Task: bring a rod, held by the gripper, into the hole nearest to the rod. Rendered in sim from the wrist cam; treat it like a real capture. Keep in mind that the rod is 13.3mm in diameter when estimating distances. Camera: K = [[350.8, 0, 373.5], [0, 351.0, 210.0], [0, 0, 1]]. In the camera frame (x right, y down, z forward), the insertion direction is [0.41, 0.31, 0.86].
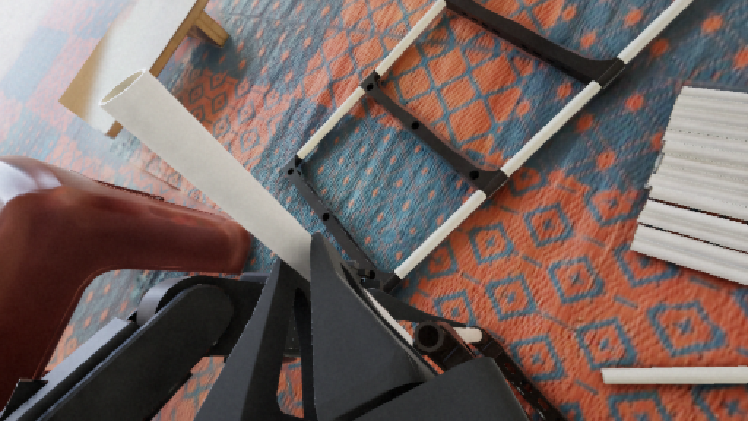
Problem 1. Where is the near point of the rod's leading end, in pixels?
(412,343)
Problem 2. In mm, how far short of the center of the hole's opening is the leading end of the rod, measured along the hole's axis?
Can't tell exactly at this size: about 22 to 47 mm. A closer look would help.
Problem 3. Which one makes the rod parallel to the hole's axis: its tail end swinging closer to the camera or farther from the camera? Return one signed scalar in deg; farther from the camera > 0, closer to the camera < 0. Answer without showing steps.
-1
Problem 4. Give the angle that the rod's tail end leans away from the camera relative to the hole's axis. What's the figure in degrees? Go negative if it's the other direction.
1
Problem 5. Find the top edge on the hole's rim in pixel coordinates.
(427,324)
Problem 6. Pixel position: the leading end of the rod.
(401,343)
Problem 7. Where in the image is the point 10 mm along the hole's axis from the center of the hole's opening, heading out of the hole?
(423,336)
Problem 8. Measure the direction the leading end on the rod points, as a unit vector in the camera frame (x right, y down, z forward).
[0.42, 0.60, 0.68]
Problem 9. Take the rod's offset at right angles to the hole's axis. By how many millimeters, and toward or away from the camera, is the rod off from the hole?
9 mm away from the camera.
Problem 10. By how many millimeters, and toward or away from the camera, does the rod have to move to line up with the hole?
9 mm toward the camera.
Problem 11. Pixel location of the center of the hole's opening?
(428,336)
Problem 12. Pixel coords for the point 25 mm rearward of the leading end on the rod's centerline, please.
(384,327)
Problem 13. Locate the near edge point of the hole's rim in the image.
(439,335)
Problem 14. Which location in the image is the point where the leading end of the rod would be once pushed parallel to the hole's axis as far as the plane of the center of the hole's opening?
(415,342)
